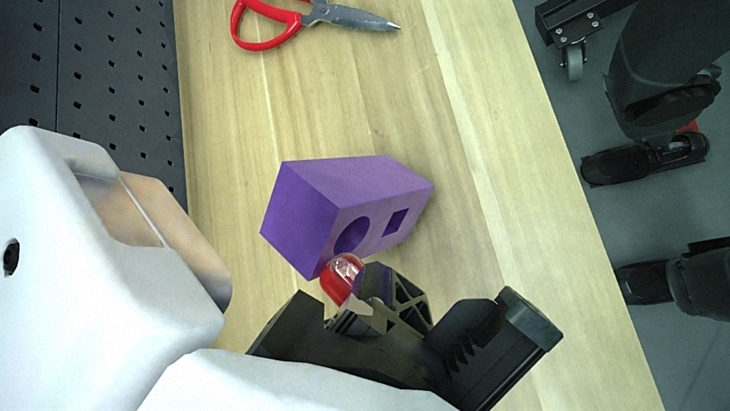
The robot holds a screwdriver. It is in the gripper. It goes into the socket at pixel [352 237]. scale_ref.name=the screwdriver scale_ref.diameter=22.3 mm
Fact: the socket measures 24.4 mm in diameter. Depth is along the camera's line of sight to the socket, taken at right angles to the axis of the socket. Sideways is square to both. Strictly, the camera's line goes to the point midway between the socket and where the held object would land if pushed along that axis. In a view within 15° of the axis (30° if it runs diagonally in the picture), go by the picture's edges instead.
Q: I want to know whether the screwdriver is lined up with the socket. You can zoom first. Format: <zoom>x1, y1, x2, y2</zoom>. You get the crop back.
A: <zoom>250, 170, 400, 320</zoom>
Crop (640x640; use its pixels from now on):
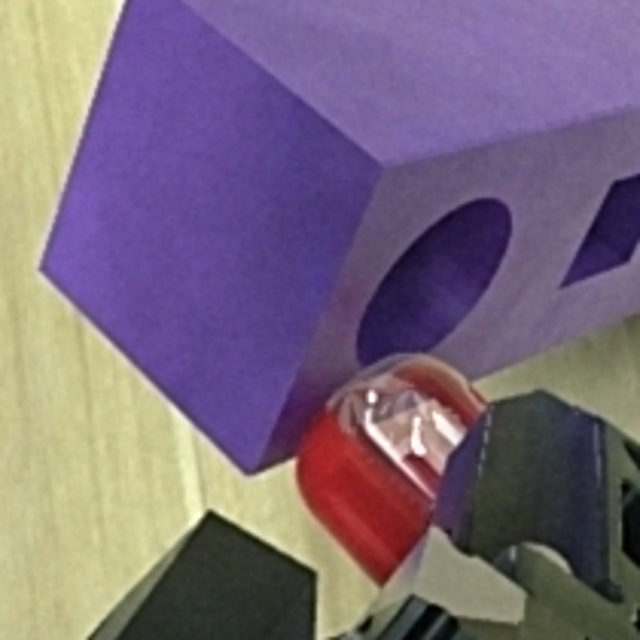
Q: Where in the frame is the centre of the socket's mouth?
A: (436, 286)
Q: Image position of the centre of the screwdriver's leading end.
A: (352, 408)
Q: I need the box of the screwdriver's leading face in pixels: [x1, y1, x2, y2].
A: [287, 345, 415, 471]
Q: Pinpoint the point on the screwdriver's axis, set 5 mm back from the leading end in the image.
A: (381, 438)
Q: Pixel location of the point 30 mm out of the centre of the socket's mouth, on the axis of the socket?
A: (637, 457)
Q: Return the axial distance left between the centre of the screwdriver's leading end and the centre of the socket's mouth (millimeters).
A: 1.1
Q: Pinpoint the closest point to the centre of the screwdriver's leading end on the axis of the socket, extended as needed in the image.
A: (442, 292)
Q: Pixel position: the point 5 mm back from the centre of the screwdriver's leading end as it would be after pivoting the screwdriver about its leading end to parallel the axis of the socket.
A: (383, 436)
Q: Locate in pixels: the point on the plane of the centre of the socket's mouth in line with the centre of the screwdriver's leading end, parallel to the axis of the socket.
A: (346, 402)
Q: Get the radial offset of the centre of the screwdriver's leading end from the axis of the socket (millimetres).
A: 16.4
